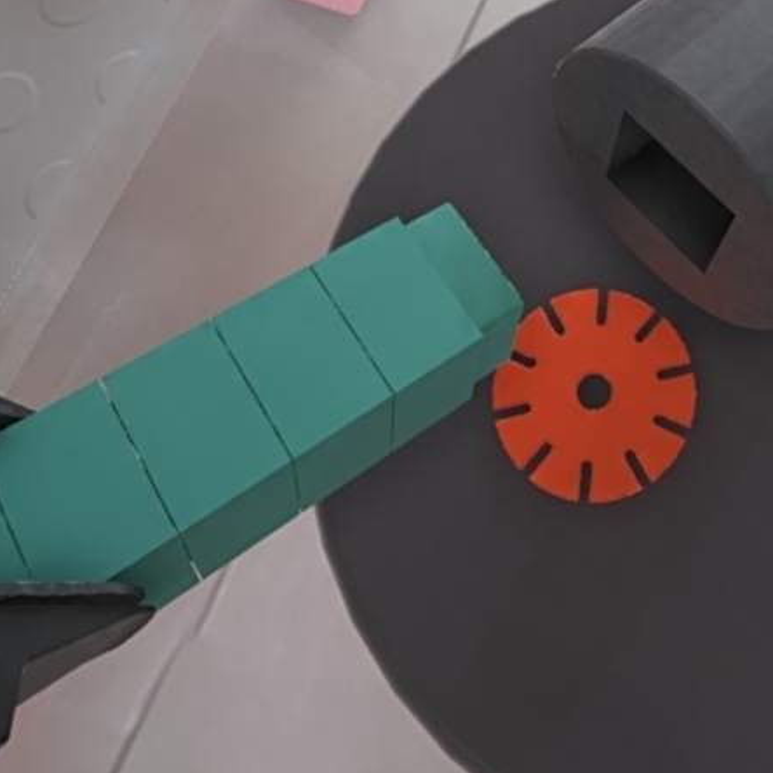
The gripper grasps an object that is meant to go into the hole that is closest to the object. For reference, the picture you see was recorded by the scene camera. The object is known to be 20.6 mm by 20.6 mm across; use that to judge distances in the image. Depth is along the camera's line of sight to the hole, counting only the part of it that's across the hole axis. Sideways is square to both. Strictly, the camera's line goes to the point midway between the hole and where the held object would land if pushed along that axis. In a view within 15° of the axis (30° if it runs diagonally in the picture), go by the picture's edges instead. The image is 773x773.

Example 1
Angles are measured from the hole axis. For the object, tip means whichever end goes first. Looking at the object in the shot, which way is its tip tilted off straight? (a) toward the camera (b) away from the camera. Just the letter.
b
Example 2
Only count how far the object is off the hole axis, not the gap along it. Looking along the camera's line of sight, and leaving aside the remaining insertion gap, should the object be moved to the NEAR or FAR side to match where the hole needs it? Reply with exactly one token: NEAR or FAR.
NEAR
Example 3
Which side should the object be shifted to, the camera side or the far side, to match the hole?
The camera side, 10.4 mm.
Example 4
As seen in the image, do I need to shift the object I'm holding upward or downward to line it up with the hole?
downward
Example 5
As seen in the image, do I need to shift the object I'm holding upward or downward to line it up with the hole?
downward
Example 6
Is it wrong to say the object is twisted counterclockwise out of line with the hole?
No
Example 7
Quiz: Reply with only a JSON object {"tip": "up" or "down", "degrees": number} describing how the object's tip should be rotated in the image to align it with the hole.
{"tip": "up", "degrees": 8}
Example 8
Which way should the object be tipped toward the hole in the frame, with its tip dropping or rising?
rising
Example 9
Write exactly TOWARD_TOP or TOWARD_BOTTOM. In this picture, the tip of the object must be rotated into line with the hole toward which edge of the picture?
TOWARD_TOP
